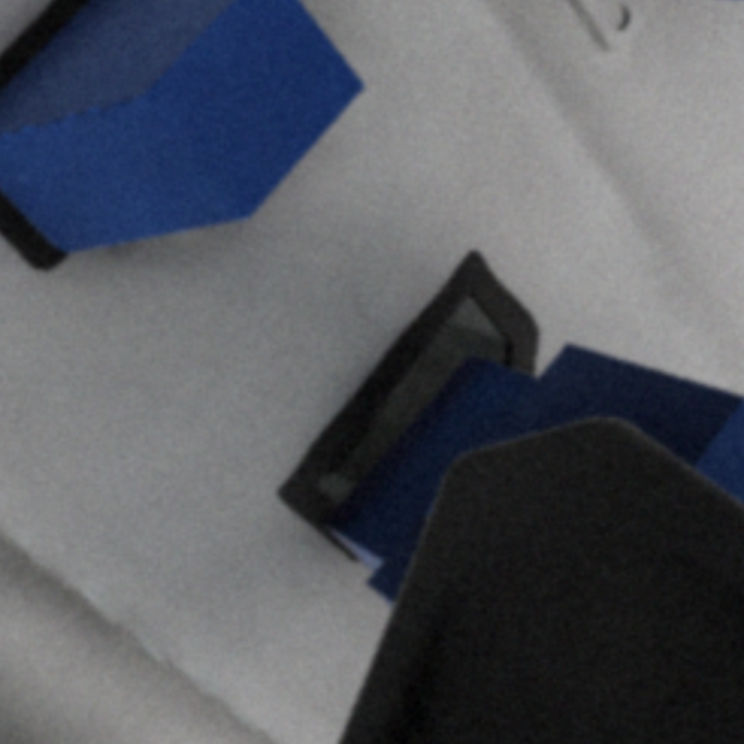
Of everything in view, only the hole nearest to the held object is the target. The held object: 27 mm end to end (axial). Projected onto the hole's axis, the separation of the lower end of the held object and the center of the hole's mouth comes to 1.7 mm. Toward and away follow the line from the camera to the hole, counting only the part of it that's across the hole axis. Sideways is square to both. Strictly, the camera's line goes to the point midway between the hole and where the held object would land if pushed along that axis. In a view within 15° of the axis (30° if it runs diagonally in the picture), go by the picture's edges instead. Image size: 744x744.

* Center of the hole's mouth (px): (431, 425)
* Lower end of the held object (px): (427, 469)
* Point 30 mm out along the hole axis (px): (740, 557)
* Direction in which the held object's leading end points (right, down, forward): [-0.53, -0.07, 0.85]
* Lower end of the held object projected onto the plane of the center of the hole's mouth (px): (413, 462)
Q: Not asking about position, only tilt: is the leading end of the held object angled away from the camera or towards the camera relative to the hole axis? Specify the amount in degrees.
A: 3° away
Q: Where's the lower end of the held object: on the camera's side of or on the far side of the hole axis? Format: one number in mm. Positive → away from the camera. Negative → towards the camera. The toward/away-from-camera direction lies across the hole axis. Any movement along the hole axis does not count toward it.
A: 0.0
